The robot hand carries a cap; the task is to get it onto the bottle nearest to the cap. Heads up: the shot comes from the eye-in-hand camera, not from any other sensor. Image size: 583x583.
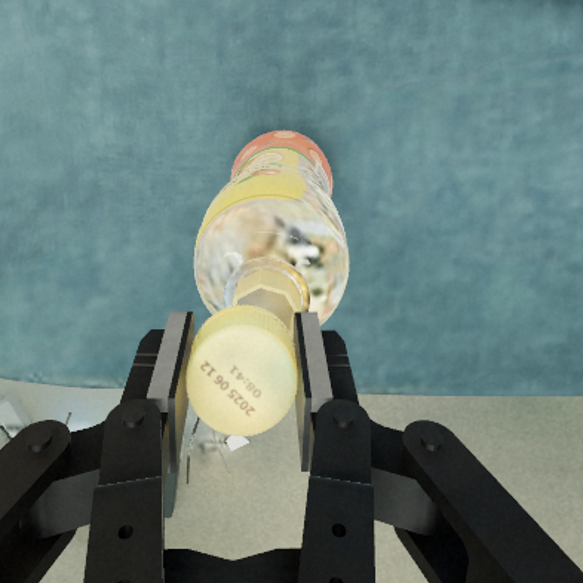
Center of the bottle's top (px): (264, 318)
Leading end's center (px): (243, 356)
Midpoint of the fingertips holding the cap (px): (243, 351)
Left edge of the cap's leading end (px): (191, 349)
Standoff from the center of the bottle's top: 28.0 mm
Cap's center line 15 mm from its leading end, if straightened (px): (237, 387)
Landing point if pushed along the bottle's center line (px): (251, 311)

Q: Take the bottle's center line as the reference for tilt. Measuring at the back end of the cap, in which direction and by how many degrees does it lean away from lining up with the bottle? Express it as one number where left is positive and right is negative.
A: -3.1°

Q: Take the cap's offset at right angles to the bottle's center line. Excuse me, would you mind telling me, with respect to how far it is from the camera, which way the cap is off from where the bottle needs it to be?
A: Too near the camera

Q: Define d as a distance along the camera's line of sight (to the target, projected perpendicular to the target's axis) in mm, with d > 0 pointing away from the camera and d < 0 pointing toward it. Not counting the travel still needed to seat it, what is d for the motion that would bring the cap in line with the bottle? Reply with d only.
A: 1.9

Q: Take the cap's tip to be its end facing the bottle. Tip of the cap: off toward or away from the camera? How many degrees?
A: Away, 8.6°

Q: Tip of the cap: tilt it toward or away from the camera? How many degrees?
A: Toward, 8.6°
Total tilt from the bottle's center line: 9.1°
